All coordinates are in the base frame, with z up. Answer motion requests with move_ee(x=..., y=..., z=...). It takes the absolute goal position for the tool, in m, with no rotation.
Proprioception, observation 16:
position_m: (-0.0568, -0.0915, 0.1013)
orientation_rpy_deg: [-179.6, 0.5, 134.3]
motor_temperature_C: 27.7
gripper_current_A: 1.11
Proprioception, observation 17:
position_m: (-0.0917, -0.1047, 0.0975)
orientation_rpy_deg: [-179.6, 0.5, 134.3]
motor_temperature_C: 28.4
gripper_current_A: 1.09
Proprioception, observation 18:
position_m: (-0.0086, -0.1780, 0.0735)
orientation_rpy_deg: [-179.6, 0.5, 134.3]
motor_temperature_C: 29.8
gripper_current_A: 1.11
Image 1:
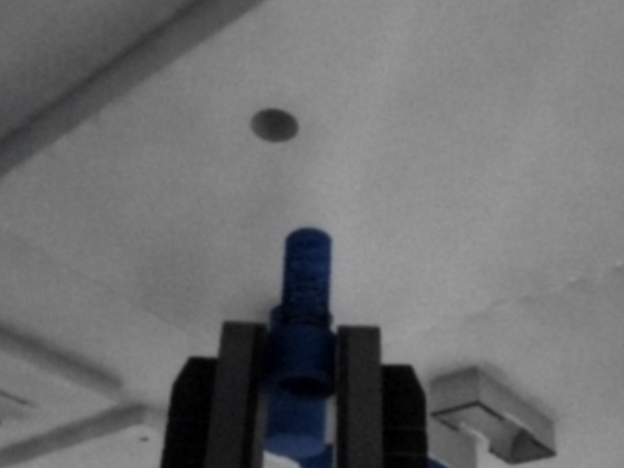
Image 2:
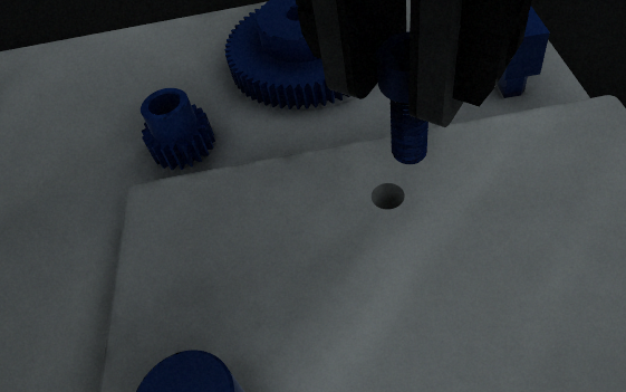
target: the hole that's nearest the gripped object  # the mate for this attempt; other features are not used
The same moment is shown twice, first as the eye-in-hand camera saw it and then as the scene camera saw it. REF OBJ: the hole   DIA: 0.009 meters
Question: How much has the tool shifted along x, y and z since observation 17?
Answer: (0.0831, -0.0733, -0.0240)

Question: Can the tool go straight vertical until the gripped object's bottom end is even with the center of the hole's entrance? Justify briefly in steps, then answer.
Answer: Now at (-0.0086, -0.1780, 0.0735)
Move by (0.0000, 0.0000, -0.0240)
x: -0.0086 + 0.0000 = -0.0086
y: -0.1780 + 0.0000 = -0.1780
z: 0.0735 - 0.0240 = 0.0495
Answer: move_ee(x=-0.0086, y=-0.1780, z=0.0495)

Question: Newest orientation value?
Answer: [-179.6, 0.5, 134.3]
